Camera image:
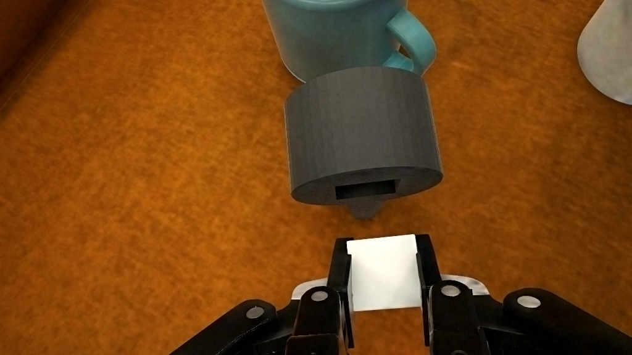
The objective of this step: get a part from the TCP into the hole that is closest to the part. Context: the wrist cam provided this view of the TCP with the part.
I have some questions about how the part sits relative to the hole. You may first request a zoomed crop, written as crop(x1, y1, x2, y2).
crop(270, 150, 460, 340)
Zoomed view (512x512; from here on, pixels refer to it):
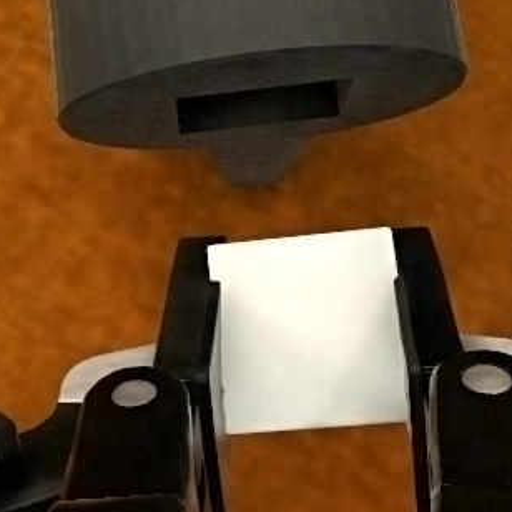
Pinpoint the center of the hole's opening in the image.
(259, 108)
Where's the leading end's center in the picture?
(301, 244)
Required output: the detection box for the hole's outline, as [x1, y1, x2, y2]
[167, 77, 354, 134]
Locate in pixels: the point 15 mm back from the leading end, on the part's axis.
(315, 352)
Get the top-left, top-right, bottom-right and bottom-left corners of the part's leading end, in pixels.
(206, 245), (391, 226), (386, 243), (227, 259)
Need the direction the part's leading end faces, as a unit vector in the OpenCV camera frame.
[-0.08, -0.96, 0.26]
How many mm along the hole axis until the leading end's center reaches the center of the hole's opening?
19.9 mm
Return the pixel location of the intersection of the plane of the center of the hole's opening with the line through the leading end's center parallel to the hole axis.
(283, 109)
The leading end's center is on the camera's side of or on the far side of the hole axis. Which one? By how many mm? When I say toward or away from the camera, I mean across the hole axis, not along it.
2.8 mm to the far side
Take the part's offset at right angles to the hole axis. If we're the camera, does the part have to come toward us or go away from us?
toward us
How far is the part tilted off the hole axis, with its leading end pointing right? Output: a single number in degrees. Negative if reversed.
1
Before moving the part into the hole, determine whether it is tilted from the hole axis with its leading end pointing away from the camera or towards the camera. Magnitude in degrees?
1° away
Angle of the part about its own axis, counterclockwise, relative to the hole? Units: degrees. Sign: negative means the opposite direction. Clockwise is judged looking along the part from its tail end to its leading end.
5
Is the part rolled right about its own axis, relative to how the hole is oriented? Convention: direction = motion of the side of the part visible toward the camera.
no
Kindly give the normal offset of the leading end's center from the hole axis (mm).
4.4
